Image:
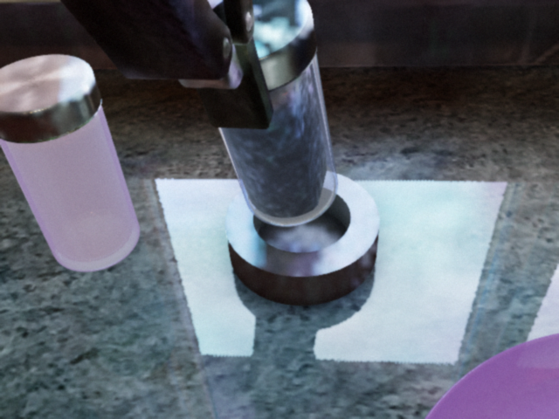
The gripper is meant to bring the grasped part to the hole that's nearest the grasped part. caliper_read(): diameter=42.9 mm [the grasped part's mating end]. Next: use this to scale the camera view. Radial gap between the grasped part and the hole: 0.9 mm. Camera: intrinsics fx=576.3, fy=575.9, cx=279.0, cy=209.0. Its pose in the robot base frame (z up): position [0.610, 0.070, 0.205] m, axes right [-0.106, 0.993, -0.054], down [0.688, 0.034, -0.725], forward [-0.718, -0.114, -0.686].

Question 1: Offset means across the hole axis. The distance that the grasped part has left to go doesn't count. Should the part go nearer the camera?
Yes
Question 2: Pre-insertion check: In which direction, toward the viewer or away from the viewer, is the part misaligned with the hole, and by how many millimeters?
Away from the viewer, 8 mm
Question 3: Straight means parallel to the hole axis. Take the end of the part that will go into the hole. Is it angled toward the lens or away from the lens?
Away from the lens
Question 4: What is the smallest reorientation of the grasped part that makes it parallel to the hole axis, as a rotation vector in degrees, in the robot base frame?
[-7, -9, 0]
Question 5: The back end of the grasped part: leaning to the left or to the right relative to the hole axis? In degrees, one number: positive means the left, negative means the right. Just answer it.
8
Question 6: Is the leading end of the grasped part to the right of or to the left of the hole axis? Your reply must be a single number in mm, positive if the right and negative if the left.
-4
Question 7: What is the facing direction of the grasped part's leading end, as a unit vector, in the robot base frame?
[-0.16, 0.12, -0.98]
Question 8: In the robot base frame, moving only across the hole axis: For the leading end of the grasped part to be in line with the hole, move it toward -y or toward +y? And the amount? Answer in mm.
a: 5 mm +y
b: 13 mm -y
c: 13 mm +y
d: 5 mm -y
a
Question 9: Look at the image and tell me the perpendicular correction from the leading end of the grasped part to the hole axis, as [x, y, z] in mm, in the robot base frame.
[7.9, 4.8, 0.0]
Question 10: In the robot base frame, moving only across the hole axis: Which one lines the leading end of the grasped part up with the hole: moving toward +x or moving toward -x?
+x
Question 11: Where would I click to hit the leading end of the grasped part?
[292, 191]
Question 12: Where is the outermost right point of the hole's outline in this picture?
[350, 214]
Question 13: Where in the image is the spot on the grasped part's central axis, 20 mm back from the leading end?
[284, 163]
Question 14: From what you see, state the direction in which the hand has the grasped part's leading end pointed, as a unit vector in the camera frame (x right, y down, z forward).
[0.19, 0.60, 0.78]
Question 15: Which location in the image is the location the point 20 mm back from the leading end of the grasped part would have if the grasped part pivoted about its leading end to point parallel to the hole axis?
[290, 157]
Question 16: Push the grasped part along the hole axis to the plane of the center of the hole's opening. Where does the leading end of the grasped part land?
[292, 204]
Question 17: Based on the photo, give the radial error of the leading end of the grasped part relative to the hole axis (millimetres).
9 mm
